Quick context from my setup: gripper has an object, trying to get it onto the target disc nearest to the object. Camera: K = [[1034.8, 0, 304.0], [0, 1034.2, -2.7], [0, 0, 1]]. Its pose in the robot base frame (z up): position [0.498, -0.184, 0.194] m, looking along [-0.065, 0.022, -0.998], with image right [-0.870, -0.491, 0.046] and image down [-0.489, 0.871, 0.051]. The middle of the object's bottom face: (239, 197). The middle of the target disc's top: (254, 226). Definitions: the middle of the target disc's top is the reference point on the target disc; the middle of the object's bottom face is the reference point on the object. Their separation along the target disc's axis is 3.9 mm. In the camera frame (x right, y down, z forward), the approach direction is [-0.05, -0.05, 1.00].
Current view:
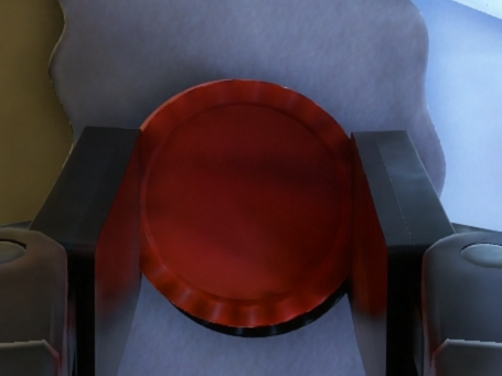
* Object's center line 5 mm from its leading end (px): (239, 203)
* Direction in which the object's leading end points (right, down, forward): [-0.05, 0.04, 1.00]
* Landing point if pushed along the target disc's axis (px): (240, 190)
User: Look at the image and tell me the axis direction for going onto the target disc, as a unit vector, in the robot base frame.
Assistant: [0.00, 0.00, -1.00]
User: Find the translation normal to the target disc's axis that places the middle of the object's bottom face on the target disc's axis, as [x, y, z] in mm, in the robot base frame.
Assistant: [-4.2, 3.4, 0.0]
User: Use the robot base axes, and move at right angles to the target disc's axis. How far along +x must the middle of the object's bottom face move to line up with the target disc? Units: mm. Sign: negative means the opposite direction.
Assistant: -4.2
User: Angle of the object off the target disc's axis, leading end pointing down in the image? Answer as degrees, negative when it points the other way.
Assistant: 5
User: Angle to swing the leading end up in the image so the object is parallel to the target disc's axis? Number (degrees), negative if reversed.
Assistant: 5
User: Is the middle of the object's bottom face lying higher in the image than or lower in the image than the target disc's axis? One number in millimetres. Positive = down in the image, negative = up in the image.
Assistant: -5.0
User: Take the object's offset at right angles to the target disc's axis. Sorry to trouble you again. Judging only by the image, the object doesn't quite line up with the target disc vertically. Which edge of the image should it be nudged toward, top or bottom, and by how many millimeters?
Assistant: Bottom, 5.0 mm
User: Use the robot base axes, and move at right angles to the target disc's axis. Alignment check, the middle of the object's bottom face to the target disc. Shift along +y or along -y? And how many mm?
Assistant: +y, 3.4 mm
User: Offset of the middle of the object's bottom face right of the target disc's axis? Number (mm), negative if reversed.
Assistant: -2.0
